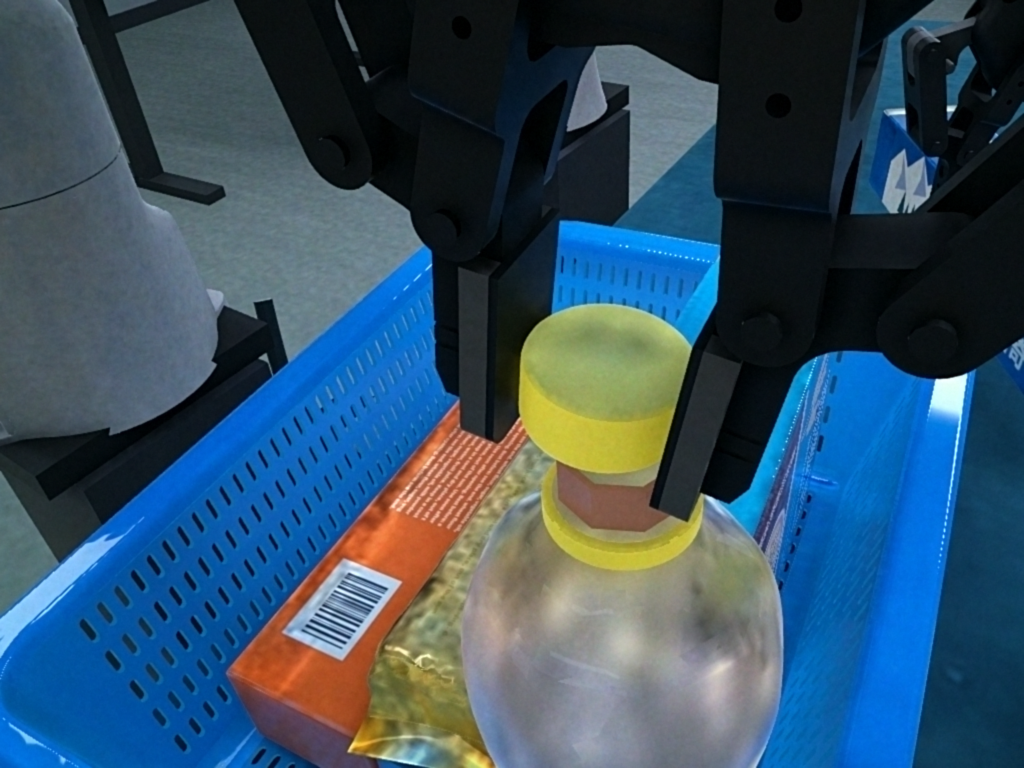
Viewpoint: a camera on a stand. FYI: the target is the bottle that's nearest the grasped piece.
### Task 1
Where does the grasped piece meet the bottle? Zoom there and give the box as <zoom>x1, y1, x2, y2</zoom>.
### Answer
<zoom>490, 270, 780, 560</zoom>
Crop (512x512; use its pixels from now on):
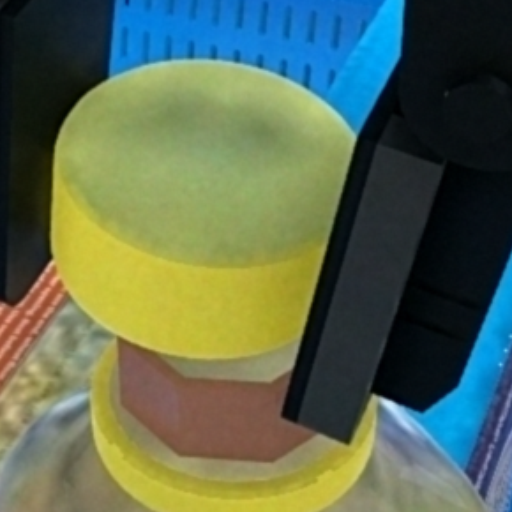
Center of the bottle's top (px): (233, 309)
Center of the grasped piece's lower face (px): (197, 252)
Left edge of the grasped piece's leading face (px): (50, 241)
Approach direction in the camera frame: [0.07, 0.78, 0.62]
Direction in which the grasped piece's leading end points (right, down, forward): [-0.02, 0.72, 0.69]
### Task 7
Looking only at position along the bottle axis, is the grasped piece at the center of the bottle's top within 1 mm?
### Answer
No
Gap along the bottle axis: 5.7 mm
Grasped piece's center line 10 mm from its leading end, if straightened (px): (196, 173)
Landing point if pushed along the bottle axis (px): (197, 295)
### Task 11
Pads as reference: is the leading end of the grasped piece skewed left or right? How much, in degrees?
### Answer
Right, 1°
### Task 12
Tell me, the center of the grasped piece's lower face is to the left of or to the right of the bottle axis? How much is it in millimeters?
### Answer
Left, 3.6 mm
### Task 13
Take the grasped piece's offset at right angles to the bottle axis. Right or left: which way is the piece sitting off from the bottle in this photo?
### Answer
left
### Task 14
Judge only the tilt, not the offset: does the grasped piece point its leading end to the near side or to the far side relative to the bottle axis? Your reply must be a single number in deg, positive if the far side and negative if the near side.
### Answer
5
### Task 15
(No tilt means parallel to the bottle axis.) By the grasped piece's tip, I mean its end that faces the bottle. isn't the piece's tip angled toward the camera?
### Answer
no
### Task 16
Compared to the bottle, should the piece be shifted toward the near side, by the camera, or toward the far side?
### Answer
Toward the near side, 2.1 mm.
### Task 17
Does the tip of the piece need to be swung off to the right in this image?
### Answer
Yes.
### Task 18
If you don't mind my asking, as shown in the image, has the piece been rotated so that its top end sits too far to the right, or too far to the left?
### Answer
Its top end sits 6° too far to the right.
